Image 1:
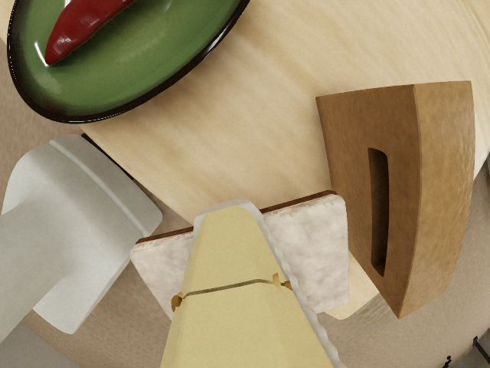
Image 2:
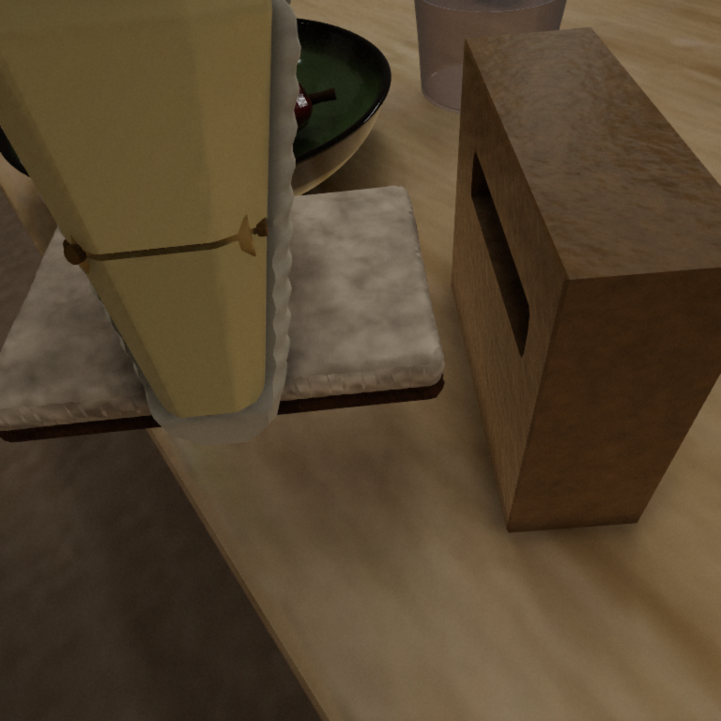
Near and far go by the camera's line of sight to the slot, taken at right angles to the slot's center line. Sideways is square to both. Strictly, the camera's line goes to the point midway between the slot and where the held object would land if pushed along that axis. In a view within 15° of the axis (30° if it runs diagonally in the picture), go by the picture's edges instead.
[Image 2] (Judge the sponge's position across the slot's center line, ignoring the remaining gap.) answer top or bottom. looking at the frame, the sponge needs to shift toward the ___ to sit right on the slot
top

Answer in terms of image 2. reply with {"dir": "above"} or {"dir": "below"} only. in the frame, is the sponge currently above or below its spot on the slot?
{"dir": "below"}

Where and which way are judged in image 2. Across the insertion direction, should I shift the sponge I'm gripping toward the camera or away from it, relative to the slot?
I should shift it away from the camera.

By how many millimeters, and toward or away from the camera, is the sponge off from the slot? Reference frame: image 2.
10 mm toward the camera.

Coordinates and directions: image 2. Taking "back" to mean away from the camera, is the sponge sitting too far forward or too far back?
too far forward
